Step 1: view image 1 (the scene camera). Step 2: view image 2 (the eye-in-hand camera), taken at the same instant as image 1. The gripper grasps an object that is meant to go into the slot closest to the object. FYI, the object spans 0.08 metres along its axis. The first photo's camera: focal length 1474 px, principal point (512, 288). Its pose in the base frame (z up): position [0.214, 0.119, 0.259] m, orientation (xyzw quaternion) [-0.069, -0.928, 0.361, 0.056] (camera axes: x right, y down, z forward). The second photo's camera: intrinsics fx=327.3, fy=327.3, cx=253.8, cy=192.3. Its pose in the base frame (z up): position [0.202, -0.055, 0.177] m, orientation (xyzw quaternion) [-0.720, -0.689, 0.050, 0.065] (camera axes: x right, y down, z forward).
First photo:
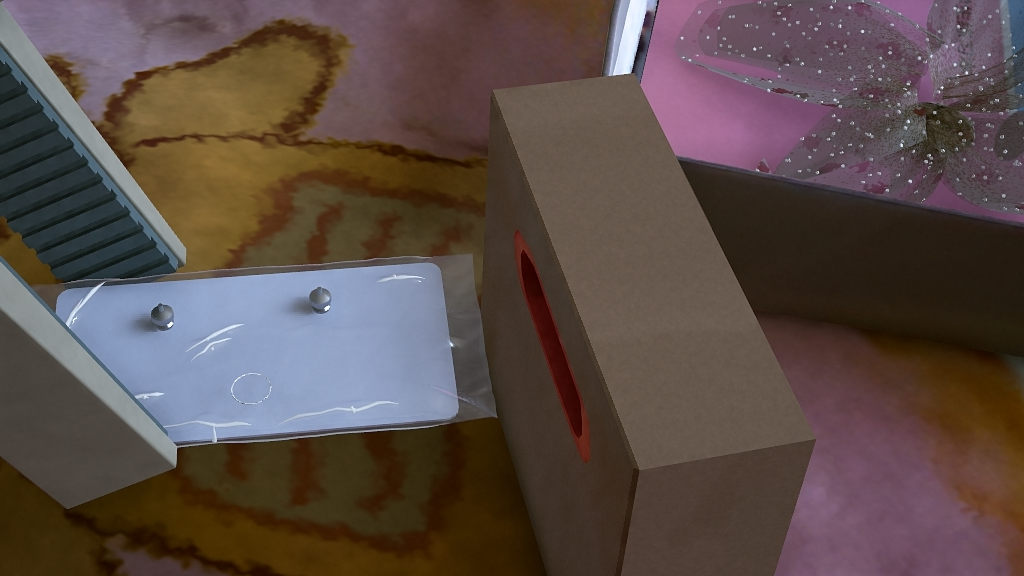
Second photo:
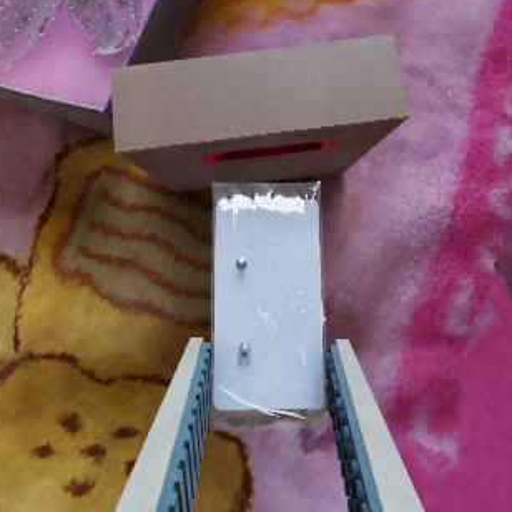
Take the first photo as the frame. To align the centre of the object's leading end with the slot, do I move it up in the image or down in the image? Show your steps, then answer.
Leading end at (485, 332), slot at (549, 338)
Gap along the axis ≈ 11.3 mm
Pushed straight in, it lands at (547, 323)
Its miss has a component of 15.5 px up in the image
Scale that way ≈ 5.67 px/mm
Offset = 15.5 / 5.67 = 2.7 mm
So: Down

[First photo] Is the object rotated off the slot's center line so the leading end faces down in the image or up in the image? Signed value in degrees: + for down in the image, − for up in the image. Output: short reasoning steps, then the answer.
Leading end at (485, 332)
50 mm back along its center line: (195, 354)
If it were straight, that would be at (195, 377)
The difference has a component of 23.1 px up in the image
At about 5.89 px/mm, that's 23.1 / 5.89 = 3.9 mm
Its back end leans asin(3.9 / 50) = 4° that way, so its leading end points down in the image
So: 4

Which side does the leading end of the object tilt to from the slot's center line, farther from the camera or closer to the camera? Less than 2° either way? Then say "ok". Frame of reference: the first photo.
Closer

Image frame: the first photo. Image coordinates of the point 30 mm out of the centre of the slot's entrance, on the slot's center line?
(382, 364)

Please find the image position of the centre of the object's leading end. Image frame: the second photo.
(266, 181)

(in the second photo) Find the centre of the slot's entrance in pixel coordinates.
(268, 151)

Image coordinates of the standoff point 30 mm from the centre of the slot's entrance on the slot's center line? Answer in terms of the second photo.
(279, 234)

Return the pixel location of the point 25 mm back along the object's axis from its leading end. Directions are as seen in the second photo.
(266, 253)

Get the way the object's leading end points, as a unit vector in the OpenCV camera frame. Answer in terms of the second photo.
[0.00, -0.99, 0.14]

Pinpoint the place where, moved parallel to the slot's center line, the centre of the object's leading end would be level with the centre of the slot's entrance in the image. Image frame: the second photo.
(262, 151)
